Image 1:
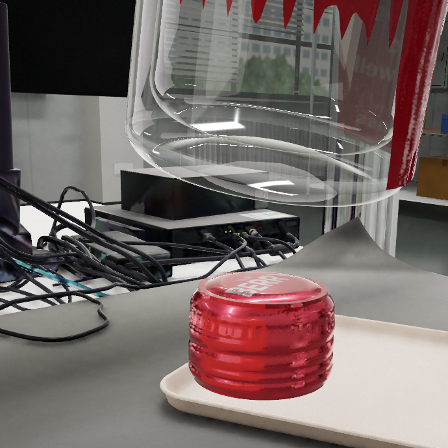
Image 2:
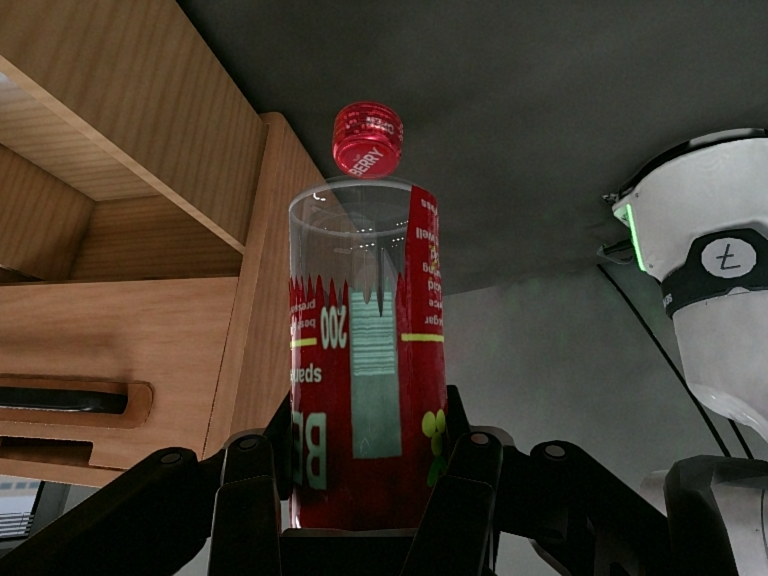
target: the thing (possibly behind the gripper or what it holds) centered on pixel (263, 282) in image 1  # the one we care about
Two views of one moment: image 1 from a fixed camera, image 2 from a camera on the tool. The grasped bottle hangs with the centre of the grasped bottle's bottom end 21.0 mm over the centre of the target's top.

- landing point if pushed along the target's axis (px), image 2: (367, 155)
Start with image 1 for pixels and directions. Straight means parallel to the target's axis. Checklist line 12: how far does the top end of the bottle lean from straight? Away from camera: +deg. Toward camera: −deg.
-9°
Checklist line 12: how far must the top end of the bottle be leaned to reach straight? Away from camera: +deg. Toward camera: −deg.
9°
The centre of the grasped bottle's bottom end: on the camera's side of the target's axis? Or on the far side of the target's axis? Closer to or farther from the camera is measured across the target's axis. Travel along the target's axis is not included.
far side
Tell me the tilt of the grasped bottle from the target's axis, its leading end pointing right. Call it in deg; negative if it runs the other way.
-6
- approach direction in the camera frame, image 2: [0.06, -0.94, 0.34]
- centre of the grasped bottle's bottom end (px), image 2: (363, 201)
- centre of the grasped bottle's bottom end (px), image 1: (268, 168)
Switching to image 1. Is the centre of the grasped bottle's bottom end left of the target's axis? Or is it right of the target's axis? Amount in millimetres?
0.2 mm right
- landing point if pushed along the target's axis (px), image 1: (265, 275)
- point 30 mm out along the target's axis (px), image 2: (359, 229)
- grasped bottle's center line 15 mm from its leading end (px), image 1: (279, 87)
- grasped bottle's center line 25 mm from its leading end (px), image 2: (365, 267)
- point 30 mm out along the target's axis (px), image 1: (268, 120)
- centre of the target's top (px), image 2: (365, 163)
